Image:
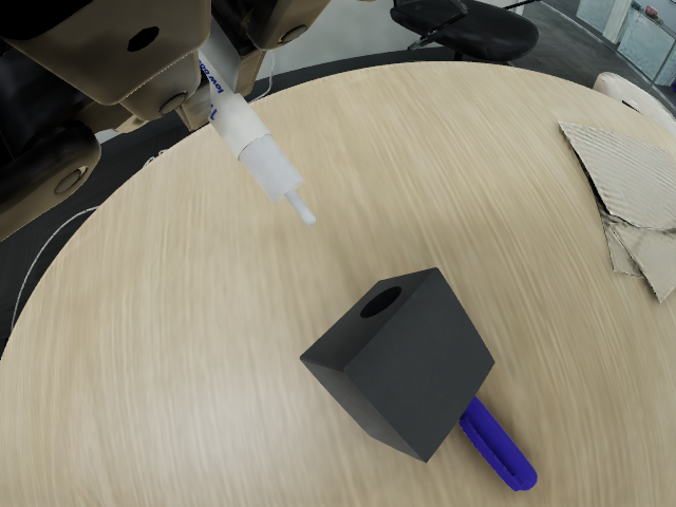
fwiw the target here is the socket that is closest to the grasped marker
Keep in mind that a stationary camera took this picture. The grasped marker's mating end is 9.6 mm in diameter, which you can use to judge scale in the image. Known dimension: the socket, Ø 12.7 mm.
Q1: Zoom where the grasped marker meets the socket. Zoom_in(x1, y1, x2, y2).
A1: zoom_in(210, 130, 470, 390)
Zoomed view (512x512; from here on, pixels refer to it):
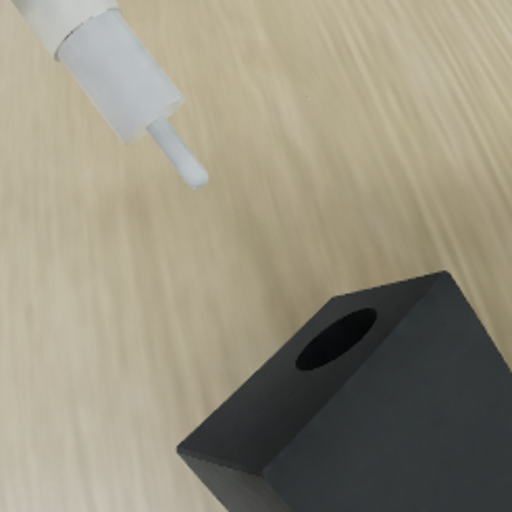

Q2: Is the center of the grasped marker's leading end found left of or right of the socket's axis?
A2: left

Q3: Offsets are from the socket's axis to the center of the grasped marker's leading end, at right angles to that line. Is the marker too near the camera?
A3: No

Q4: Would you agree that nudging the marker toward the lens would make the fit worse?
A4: No
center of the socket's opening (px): (335, 338)
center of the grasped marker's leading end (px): (203, 186)
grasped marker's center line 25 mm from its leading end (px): (88, 34)
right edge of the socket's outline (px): (375, 309)
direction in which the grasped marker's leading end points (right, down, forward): [0.60, 0.79, 0.10]
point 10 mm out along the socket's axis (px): (291, 277)

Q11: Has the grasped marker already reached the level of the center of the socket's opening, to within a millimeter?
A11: no
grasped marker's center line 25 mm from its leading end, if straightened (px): (90, 32)
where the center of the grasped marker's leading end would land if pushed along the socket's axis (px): (319, 343)
